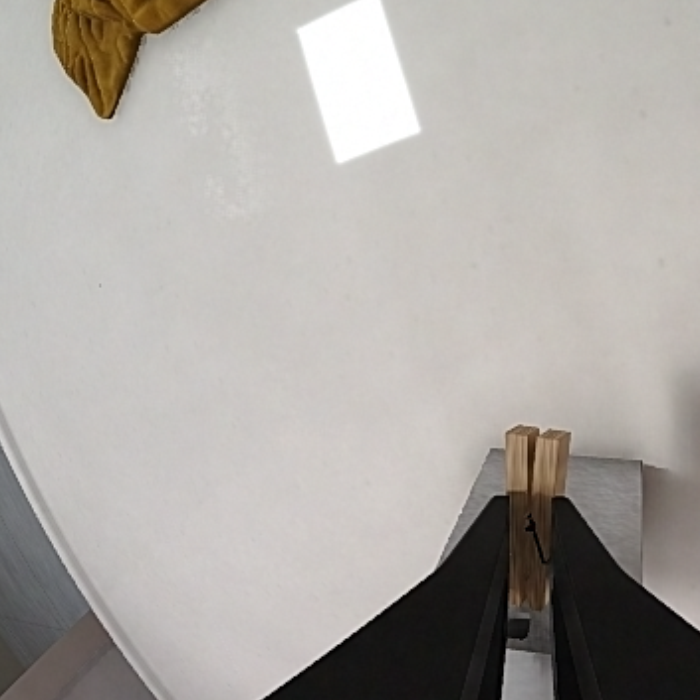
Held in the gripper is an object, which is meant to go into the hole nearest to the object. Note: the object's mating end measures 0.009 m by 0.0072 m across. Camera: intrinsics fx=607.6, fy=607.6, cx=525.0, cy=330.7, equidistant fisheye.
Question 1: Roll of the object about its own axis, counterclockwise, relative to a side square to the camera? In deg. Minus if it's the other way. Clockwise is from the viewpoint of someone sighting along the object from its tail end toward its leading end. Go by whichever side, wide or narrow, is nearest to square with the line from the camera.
-21

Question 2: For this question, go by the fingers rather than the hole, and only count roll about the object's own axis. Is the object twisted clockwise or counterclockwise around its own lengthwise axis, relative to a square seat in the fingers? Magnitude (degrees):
clockwise, 22°

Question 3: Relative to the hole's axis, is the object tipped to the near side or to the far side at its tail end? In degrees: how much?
far side, 12°

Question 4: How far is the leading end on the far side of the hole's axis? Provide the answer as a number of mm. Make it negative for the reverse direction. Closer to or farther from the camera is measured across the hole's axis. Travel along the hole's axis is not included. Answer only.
0.2

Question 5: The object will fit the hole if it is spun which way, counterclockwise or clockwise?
counterclockwise

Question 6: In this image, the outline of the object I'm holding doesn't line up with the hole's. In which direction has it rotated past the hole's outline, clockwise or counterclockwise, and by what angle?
Clockwise, 14°.

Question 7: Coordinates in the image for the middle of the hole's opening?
(506, 624)

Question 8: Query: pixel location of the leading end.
(531, 601)

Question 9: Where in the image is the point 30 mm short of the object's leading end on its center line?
(537, 465)

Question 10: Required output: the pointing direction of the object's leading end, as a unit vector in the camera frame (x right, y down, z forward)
[-0.04, 0.99, 0.11]

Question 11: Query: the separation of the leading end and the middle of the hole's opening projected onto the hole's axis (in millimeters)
6.6 mm

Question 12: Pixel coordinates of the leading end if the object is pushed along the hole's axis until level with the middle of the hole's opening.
(530, 623)

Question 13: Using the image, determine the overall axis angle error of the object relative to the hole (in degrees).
12°
